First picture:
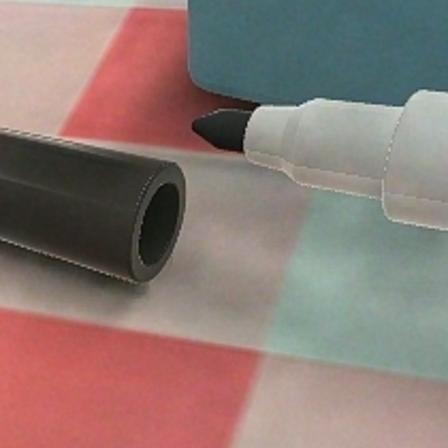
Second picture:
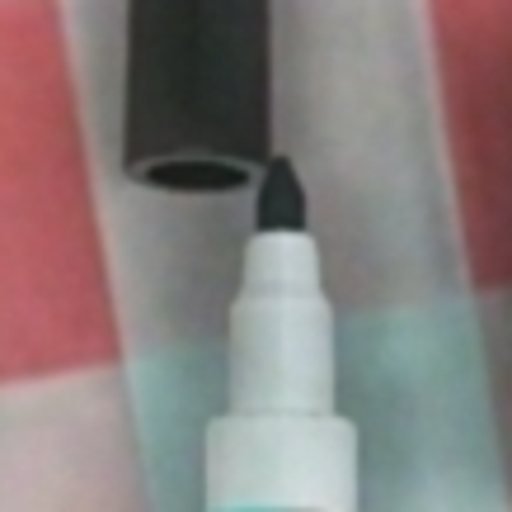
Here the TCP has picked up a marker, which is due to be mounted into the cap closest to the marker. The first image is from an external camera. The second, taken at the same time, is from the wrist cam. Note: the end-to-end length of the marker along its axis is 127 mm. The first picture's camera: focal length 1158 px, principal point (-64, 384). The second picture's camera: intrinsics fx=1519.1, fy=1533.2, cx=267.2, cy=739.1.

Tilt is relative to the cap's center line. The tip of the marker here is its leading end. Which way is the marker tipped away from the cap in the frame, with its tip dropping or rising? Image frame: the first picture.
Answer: dropping
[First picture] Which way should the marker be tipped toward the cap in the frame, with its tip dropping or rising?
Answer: rising
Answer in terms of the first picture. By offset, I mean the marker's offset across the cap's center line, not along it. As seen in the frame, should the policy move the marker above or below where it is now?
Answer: Below
